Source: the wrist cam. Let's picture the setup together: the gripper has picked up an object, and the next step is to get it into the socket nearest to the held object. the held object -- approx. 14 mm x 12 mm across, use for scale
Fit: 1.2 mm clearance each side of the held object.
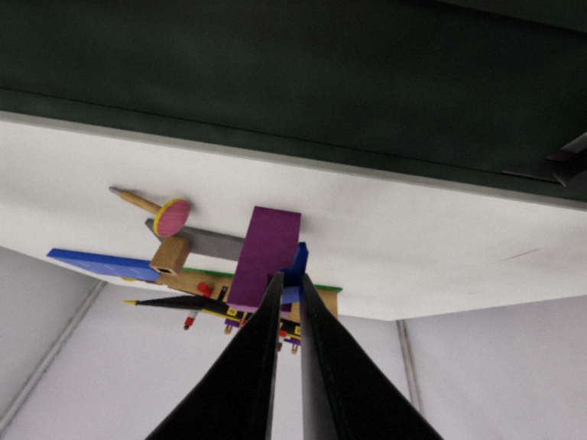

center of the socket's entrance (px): (276, 285)
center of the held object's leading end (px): (290, 294)
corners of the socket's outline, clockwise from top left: (267, 274), (288, 277), (286, 296), (264, 293)
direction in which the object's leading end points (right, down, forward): [-0.04, 0.69, 0.73]
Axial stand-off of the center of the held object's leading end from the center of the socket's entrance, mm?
Hard to tell from nearly end-on: about 7 to 22 mm. A side view would help.
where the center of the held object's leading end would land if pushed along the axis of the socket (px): (288, 296)
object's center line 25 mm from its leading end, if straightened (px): (294, 285)
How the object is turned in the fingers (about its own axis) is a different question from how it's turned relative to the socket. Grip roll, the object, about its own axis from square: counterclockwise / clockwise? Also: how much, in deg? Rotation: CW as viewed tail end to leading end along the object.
9° counterclockwise
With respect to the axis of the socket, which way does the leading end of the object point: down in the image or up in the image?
down
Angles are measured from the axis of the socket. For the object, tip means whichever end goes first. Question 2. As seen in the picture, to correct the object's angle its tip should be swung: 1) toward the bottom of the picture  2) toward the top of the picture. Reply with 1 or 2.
2
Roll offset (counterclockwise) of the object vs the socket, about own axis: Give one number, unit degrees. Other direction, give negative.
13
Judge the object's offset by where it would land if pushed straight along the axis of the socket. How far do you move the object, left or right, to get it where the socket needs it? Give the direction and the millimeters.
9.6 mm left
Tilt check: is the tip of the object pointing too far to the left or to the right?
right
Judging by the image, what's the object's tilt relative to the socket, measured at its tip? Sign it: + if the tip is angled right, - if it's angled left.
4°
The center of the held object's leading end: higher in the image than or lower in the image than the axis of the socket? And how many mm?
8.3 mm lower
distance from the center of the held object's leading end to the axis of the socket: 12.6 mm
